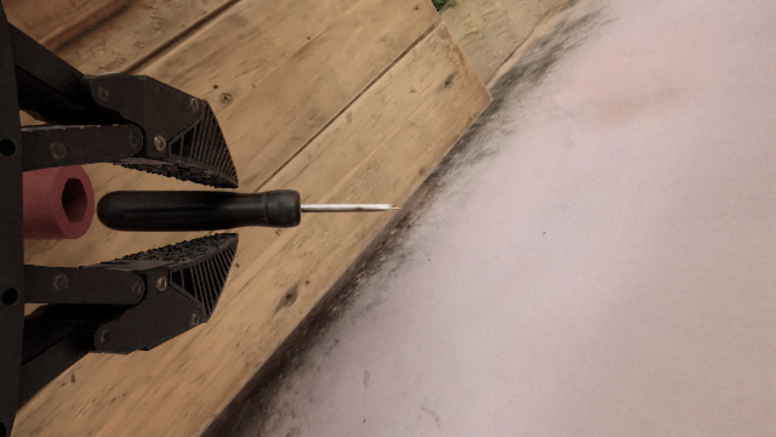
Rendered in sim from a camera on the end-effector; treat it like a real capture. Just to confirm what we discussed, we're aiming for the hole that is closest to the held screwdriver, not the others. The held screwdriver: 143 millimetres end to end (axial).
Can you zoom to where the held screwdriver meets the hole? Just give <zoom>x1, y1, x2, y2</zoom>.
<zoom>0, 80, 270, 350</zoom>
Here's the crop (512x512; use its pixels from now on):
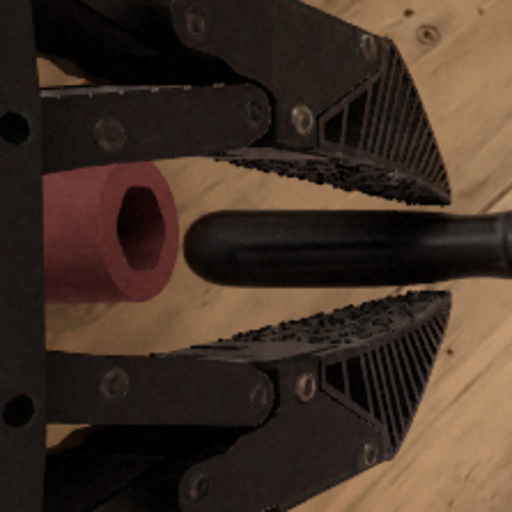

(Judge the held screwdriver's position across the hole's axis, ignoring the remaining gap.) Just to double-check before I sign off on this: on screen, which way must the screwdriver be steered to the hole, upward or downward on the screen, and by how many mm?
Upward, 4.7 mm

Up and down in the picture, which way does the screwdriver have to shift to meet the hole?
Up

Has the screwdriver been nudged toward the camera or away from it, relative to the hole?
Toward it

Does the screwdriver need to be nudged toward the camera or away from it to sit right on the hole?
Away from it

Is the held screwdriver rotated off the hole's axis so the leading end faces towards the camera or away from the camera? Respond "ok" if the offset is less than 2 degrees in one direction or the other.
ok

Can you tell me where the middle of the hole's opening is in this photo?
[142, 228]

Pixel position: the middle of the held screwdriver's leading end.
[186, 247]

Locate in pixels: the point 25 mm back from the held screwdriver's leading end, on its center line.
[300, 247]

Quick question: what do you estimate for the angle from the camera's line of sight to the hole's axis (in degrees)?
64

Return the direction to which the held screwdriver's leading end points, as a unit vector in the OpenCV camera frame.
[-0.98, 0.01, -0.20]

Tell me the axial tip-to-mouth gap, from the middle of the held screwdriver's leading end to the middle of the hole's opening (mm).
13.5

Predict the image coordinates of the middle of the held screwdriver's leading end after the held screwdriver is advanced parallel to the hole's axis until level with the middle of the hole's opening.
[123, 248]

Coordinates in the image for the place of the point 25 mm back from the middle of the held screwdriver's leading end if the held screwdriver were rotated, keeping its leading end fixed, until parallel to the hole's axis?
[299, 246]

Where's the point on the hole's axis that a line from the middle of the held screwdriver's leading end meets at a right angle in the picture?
[202, 228]
